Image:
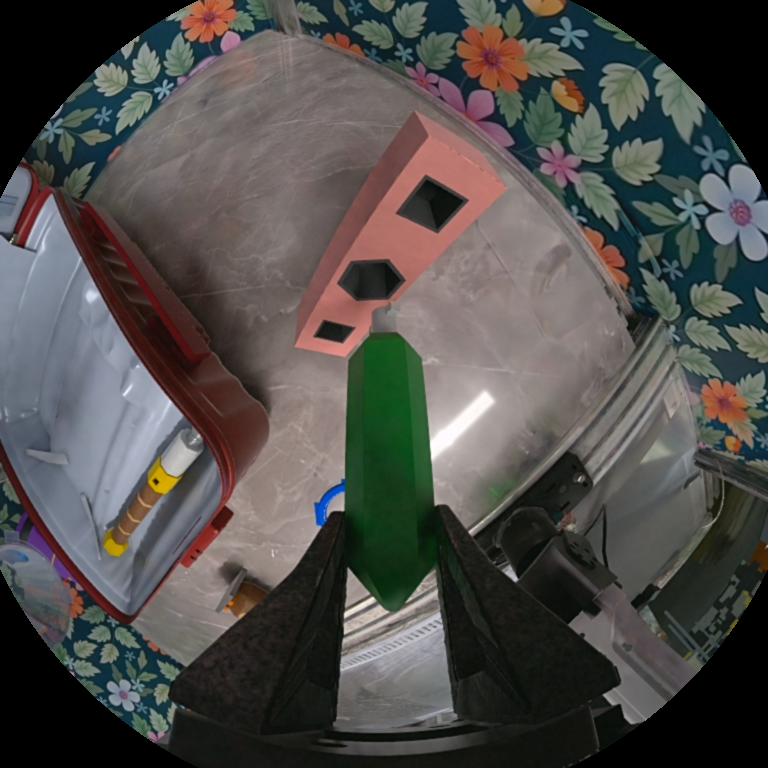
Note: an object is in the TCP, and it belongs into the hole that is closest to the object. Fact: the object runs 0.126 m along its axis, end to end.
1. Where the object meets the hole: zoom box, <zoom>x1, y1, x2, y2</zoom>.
<zoom>110, 120, 560, 570</zoom>
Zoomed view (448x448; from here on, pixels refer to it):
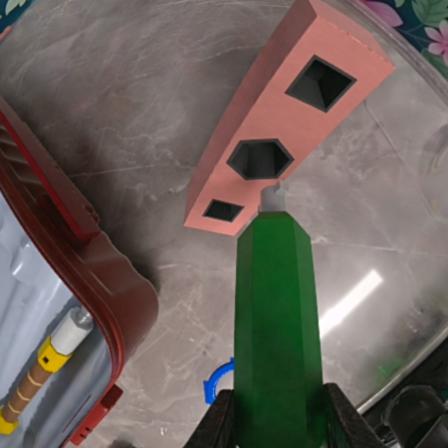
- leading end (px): (272, 193)
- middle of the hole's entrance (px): (260, 160)
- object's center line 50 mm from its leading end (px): (275, 287)
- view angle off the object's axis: 48°
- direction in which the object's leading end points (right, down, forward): [-0.02, -0.88, 0.48]
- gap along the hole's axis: 24.3 mm
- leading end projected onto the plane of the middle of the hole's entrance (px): (270, 157)
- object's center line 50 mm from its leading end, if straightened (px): (277, 292)

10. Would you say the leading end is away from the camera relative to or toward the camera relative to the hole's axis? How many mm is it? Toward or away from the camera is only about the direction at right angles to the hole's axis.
toward, 2.1 mm

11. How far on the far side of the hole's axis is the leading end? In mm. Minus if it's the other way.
-2.1

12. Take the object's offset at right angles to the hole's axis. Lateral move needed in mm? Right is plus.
-5.6 mm

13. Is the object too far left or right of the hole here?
right

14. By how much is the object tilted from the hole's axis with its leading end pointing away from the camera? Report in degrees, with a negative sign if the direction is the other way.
+6

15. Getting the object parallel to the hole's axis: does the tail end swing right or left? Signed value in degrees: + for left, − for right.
-1
